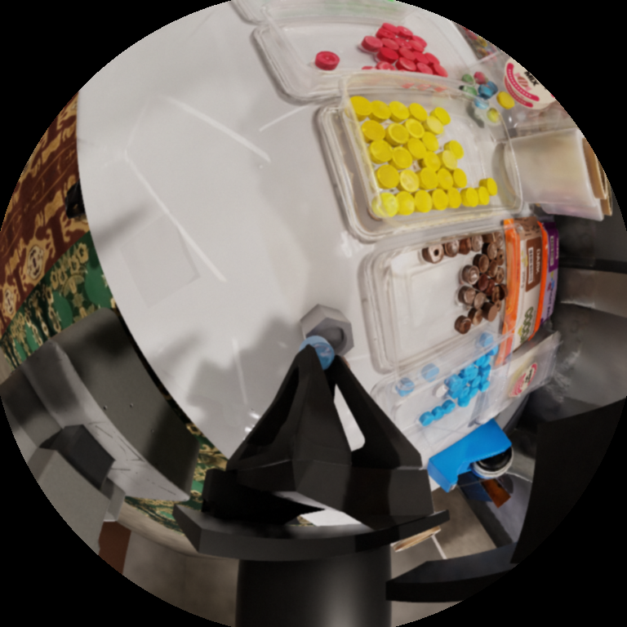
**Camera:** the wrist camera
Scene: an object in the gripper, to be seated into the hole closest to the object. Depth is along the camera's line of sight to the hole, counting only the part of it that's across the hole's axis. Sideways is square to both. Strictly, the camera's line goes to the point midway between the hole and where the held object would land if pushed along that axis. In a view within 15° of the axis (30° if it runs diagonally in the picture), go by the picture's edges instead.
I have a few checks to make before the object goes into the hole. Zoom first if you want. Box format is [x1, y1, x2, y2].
[250, 280, 370, 400]
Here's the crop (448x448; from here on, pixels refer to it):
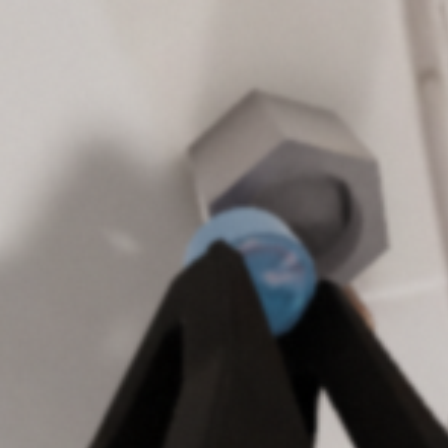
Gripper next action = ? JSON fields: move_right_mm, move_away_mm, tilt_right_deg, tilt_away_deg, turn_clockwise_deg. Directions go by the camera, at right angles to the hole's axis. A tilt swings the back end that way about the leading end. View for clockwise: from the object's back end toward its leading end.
{"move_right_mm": 12.1, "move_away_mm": 5.7, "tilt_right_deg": -5, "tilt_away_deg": 0, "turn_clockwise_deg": 0}
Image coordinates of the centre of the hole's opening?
(302, 229)
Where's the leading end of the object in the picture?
(239, 259)
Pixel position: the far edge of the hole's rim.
(323, 278)
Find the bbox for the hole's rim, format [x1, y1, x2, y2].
[239, 170, 363, 284]
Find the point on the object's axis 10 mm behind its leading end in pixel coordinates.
(255, 286)
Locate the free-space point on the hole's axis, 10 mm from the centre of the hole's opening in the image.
(316, 254)
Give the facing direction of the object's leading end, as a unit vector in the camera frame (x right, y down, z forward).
[-0.25, -0.28, 0.93]
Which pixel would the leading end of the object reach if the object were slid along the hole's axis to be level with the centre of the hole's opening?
(229, 232)
